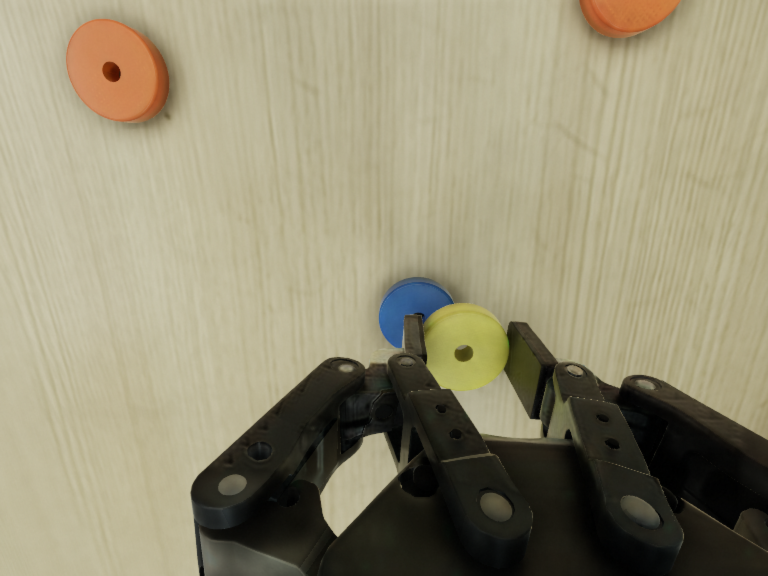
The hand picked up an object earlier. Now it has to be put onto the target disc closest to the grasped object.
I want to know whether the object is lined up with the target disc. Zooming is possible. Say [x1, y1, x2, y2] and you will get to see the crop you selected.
[320, 170, 580, 430]
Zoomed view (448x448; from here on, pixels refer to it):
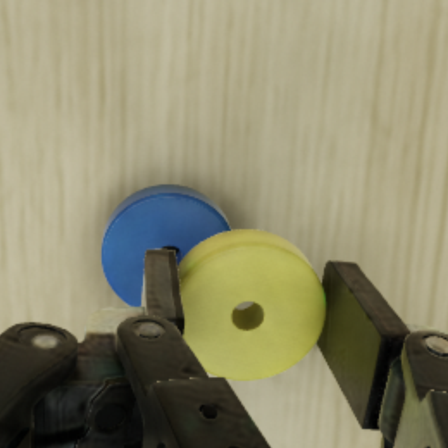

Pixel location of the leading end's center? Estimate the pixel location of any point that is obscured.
[241, 295]

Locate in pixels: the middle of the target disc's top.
[168, 257]

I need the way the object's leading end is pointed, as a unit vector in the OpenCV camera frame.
[0.01, -0.34, 0.94]

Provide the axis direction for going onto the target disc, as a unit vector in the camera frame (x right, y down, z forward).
[0.03, -0.32, 0.95]

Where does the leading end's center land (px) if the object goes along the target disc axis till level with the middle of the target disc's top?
[230, 263]

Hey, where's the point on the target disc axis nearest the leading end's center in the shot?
[173, 289]

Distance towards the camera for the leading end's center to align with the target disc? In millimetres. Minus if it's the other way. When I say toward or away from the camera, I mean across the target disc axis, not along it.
6

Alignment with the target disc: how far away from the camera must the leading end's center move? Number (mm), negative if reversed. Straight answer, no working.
-6
